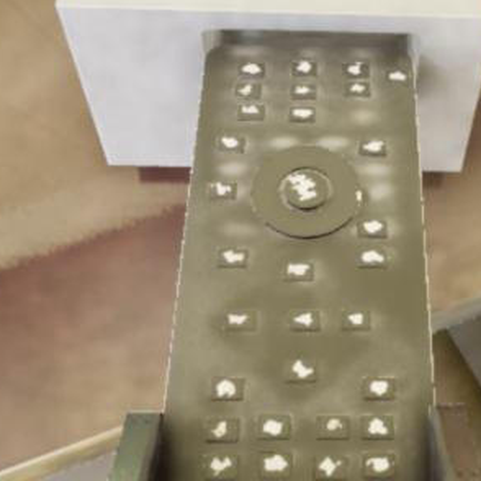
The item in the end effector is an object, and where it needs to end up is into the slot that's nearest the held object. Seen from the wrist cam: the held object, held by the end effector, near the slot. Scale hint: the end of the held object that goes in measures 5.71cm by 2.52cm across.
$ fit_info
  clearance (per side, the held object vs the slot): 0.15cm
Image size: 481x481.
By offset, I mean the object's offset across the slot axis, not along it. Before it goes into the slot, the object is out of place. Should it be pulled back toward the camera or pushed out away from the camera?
Pulled back

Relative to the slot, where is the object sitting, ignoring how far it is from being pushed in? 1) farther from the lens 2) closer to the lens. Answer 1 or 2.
1

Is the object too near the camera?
No
